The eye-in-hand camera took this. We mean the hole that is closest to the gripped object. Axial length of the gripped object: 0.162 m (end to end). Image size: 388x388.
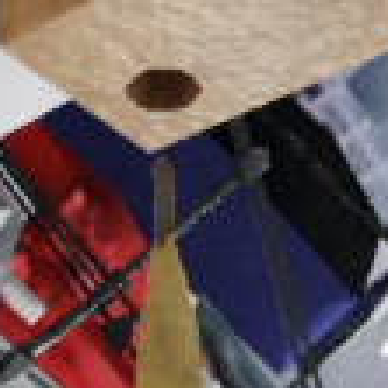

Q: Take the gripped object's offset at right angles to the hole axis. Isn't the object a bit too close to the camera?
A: Yes
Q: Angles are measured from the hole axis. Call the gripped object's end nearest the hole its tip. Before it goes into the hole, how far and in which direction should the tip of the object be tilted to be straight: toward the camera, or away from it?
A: 5° away from the camera
